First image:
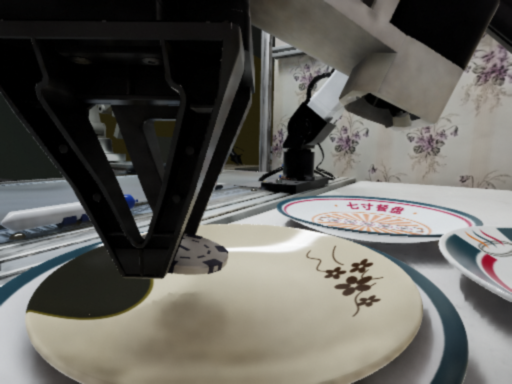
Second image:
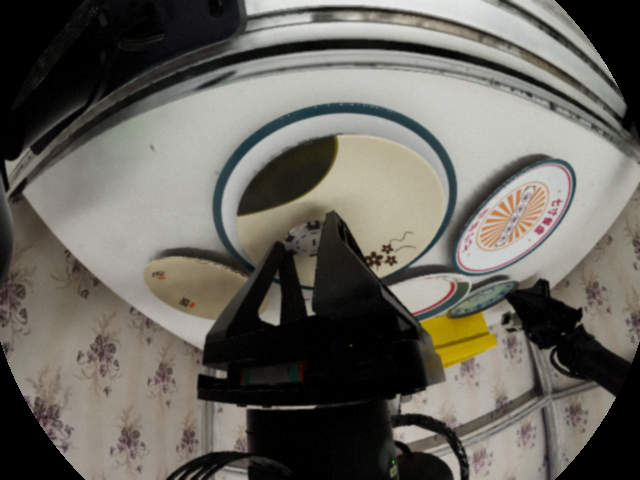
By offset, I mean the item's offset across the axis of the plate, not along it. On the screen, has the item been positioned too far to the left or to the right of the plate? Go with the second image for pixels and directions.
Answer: It has been positioned too far to the left.

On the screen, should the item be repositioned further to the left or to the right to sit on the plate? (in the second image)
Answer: It should be repositioned further to the right.

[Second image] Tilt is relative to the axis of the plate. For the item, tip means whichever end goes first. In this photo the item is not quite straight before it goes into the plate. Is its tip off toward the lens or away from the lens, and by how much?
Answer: Toward the lens, 9°

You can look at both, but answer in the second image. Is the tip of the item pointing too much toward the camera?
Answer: Yes

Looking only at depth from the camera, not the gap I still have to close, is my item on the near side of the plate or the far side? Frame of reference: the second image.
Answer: It's on the near side.

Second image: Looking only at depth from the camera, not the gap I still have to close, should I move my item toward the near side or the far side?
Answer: Toward the far side.

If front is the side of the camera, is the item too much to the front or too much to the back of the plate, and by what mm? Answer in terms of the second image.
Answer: Too much to the front, 11.5 mm.

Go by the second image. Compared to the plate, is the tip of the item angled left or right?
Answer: Left.
